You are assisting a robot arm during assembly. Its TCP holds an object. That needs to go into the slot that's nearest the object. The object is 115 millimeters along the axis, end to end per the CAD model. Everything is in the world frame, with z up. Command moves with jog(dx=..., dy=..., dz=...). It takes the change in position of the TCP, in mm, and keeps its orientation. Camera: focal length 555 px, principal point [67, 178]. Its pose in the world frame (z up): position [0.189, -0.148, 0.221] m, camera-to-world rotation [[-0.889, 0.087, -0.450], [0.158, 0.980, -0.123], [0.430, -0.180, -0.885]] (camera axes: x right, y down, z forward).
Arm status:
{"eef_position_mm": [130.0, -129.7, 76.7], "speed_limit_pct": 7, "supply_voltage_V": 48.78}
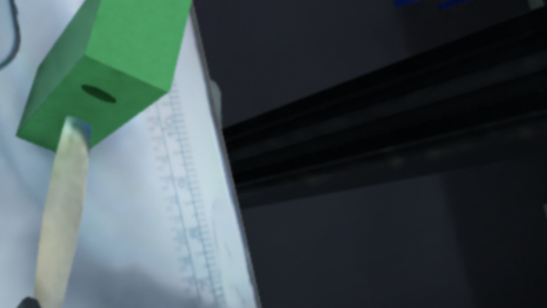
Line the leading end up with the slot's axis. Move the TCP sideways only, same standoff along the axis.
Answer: jog(dx=-1.6, dy=0.8, dz=5.5)
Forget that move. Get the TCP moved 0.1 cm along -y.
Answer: jog(dx=0.0, dy=-1.0, dz=0.0)
